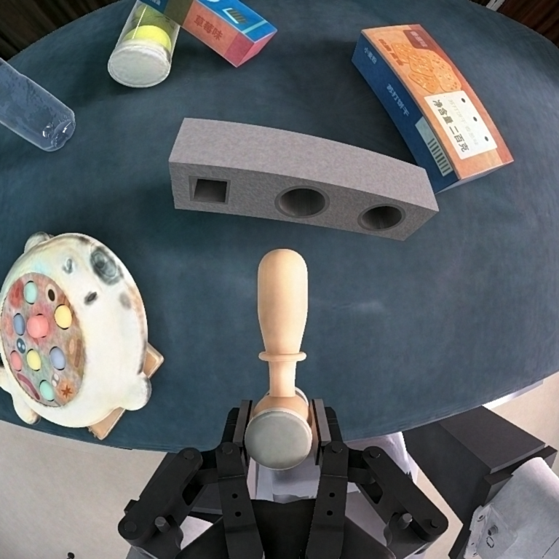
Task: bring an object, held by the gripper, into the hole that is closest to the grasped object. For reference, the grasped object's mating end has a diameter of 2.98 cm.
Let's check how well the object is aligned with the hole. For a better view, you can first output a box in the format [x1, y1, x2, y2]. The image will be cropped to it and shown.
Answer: [110, 180, 430, 500]
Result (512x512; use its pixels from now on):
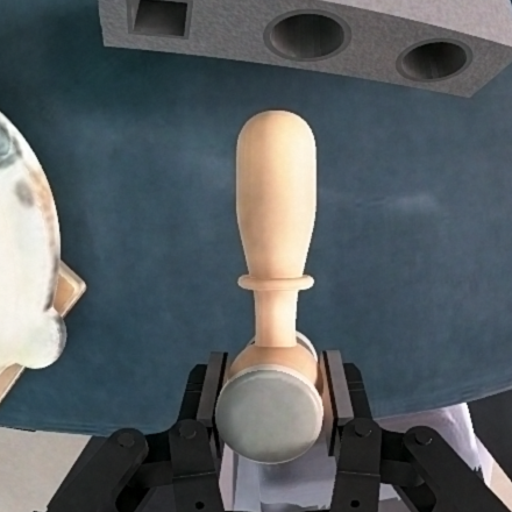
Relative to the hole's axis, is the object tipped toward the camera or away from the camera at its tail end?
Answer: Away
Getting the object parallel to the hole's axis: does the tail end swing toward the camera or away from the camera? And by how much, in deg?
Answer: Toward, 12°
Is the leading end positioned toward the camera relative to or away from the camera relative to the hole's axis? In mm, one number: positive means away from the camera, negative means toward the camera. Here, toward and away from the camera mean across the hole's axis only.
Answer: 6.0
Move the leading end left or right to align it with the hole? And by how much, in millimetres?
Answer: Right, 12.7 mm
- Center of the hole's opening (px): [307, 37]
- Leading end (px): [276, 112]
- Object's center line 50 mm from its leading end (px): [275, 243]
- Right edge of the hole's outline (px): [344, 37]
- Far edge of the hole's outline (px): [306, 58]
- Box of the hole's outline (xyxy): [270, 13, 344, 58]
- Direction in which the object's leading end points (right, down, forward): [0.00, -0.98, 0.17]
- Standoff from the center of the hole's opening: 31.8 mm
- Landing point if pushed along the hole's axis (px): [276, 46]
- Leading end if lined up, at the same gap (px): [309, 105]
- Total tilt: 12°
